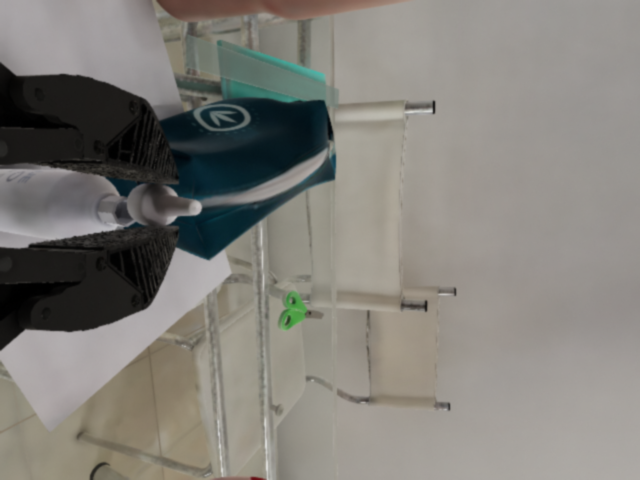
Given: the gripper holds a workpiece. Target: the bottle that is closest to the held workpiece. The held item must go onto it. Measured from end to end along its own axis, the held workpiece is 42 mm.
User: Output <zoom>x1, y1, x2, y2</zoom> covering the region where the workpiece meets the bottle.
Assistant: <zoom>80, 120, 250, 290</zoom>
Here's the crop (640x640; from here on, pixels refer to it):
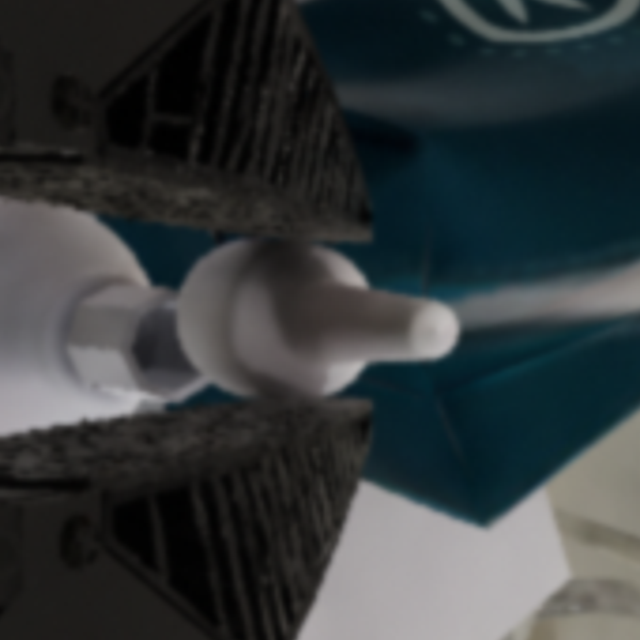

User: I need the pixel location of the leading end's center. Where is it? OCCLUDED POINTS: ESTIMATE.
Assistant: (252, 318)

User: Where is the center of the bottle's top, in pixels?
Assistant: (173, 346)

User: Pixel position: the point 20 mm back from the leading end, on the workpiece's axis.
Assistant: (332, 323)

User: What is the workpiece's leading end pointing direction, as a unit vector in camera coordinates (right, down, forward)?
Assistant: [-0.74, -0.09, 0.66]

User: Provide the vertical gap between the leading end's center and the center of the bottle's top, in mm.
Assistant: 15.3

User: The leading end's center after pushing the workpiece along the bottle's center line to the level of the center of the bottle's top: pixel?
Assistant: (172, 311)

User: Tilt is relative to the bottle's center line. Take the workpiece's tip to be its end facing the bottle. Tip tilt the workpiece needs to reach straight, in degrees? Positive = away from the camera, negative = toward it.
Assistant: -13°

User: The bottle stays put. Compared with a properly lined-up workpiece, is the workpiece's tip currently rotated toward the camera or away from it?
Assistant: The tip is rotated 13° away from the camera.
